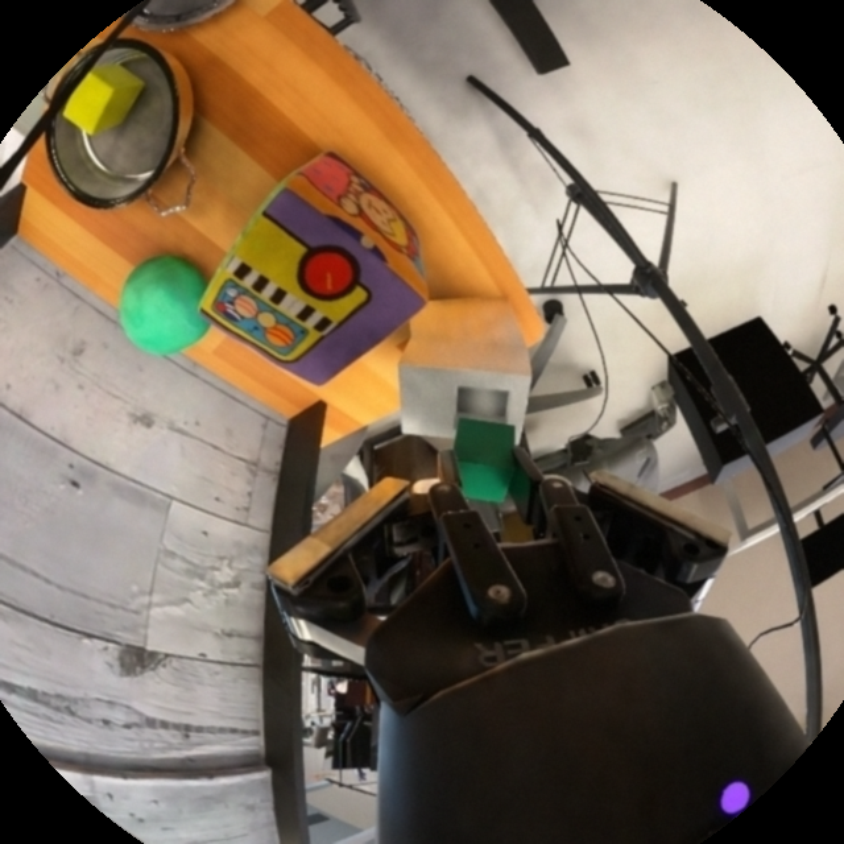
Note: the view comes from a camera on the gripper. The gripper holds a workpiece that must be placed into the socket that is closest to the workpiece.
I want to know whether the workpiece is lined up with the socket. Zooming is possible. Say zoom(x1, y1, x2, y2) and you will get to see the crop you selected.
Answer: zoom(420, 360, 570, 510)
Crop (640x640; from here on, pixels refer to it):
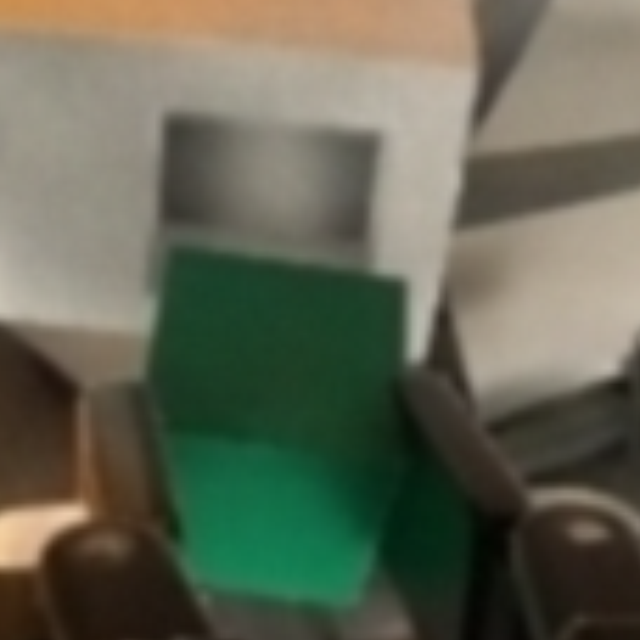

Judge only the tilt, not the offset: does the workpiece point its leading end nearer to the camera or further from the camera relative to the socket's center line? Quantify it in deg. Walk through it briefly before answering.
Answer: If it were straight, the workpiece would be seen about 41° from end-on
It's seen about 47° from end-on
Its tail end leans 47 - 41 = 6° further from the camera, so its leading end points nearer to the camera
Answer: 6° nearer

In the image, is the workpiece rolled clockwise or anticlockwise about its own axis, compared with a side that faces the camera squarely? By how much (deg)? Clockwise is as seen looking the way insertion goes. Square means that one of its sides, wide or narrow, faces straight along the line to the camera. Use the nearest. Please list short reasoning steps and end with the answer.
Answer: Across its leading end, its midline runs from x=158, y=322 to x=387, y=355
Square to the camera, that would run from x=158, y=328 to x=388, y=350
So it's rolled about 4° clockwise
Answer: 4° clockwise

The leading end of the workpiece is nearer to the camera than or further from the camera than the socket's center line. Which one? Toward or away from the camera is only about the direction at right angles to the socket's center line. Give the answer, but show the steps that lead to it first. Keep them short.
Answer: Leading end at x=273, y=339, socket at x=264, y=217
Gap along the axis ≈ 13.9 mm
Pushed straight in, it lands at x=278, y=272
Its miss has a component of 53.1 px further from the camera
Scale that way ≈ 6.02 px/mm
Offset = 53.1 / 6.02 = 8.8 mm
Answer: Further

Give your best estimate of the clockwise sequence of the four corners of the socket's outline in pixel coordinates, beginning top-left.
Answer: x=151, y=108, x=396, y=132, x=366, y=318, x=143, y=295

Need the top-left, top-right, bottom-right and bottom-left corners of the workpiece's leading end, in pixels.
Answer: x=168, y=240, x=410, y=276, x=366, y=427, x=149, y=395

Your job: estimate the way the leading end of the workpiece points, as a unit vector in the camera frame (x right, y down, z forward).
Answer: [0.19, -0.69, 0.69]

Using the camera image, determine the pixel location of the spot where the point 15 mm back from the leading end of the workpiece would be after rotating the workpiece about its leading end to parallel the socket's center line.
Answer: x=267, y=420
